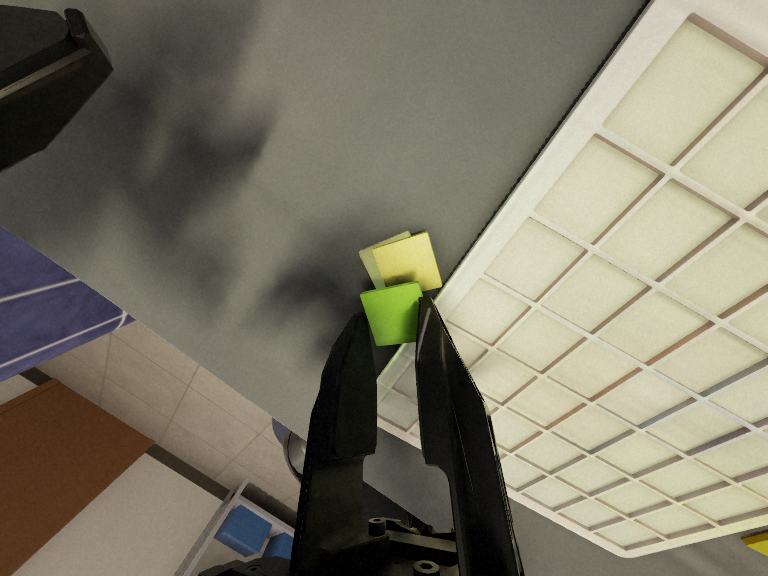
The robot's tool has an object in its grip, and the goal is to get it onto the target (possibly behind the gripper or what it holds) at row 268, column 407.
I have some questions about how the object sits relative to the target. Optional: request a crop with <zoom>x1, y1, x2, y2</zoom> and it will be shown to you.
<zoom>320, 200, 520, 400</zoom>
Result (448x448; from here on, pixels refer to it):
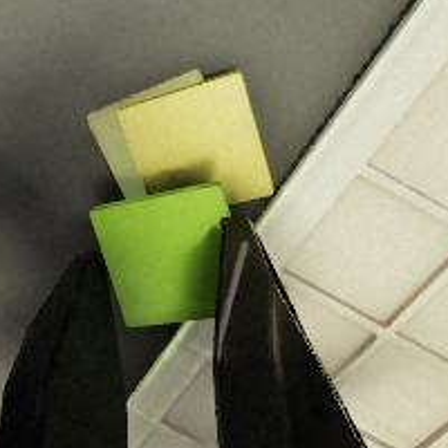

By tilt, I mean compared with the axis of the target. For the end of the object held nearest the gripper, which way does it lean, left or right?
left

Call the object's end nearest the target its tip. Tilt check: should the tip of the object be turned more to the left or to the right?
left

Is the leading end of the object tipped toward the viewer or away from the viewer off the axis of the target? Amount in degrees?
away, 4 degrees

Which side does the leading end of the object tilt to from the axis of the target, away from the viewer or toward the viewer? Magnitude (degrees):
away, 4 degrees

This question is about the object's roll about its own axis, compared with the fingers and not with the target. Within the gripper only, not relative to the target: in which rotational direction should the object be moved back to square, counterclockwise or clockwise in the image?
Counterclockwise

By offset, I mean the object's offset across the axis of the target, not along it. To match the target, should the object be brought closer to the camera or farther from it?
Closer

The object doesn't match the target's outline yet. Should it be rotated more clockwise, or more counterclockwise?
It should be rotated more counterclockwise.

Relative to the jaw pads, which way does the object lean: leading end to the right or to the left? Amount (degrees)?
Can't tell exactly from this view: somewhere between 30 degrees left and 5 degrees right. A closer look or another angle would help.

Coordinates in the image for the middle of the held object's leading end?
x=172, y=255

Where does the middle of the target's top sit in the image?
x=195, y=153

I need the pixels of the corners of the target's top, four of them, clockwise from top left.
x=114, y=111, x=240, y=70, x=275, y=195, x=156, y=222

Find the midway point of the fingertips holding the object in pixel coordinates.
x=165, y=239

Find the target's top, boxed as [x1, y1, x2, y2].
[114, 70, 275, 222]

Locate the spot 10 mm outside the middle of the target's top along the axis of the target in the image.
x=189, y=170

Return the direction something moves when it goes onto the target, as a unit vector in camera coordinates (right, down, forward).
[0.20, -0.41, 0.89]

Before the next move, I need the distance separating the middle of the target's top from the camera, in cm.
10.6 cm

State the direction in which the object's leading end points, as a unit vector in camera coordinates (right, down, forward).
[0.27, -0.31, 0.91]

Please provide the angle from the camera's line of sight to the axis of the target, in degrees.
20 degrees

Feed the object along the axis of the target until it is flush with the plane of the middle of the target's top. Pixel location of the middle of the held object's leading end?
x=181, y=225
